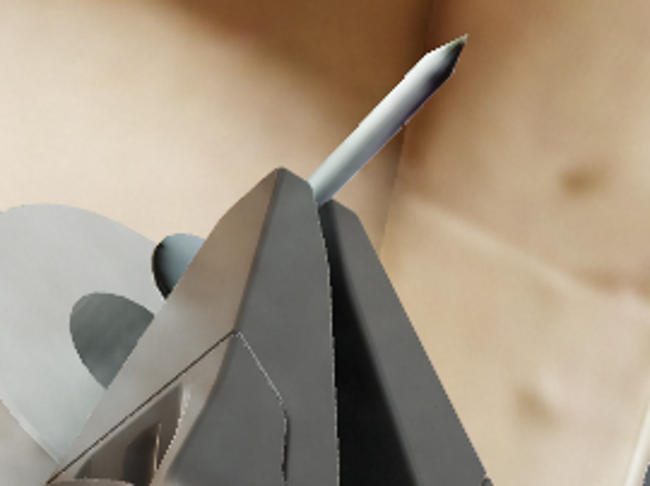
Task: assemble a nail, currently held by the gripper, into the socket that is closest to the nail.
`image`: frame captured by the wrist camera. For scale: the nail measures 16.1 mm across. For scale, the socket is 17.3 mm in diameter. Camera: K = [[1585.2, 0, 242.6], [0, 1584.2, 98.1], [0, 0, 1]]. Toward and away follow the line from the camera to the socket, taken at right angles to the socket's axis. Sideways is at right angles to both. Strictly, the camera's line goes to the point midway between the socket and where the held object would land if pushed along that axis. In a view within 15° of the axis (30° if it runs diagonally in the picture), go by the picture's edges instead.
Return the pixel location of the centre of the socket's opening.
[135, 354]

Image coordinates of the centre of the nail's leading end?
[207, 301]

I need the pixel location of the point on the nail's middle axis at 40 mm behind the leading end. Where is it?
[459, 36]

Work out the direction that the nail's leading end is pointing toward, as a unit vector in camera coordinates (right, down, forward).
[-0.61, 0.68, 0.40]

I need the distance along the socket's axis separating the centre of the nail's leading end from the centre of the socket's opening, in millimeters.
11.1 mm

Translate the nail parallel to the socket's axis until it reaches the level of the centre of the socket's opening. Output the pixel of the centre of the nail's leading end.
[146, 366]

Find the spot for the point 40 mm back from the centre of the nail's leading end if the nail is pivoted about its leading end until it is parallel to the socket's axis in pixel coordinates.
[460, 39]

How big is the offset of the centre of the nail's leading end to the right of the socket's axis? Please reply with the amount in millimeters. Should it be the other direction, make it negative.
+1.7

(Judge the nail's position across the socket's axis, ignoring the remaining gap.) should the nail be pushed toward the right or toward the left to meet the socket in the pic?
toward the left
